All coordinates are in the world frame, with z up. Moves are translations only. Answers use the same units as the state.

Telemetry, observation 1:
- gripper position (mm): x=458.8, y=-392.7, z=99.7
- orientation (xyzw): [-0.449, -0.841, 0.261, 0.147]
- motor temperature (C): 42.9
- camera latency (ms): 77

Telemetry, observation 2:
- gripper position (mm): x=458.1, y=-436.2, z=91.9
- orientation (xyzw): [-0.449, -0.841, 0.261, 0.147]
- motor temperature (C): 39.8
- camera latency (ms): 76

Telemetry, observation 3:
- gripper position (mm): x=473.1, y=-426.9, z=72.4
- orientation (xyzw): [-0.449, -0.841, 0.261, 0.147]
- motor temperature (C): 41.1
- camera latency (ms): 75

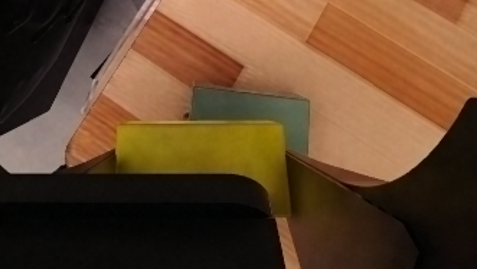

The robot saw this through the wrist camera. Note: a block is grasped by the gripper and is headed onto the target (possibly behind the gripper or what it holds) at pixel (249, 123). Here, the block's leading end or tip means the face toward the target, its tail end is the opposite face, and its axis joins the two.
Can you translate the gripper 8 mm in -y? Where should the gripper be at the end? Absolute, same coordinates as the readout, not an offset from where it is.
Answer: x=473.1, y=-434.9, z=72.4
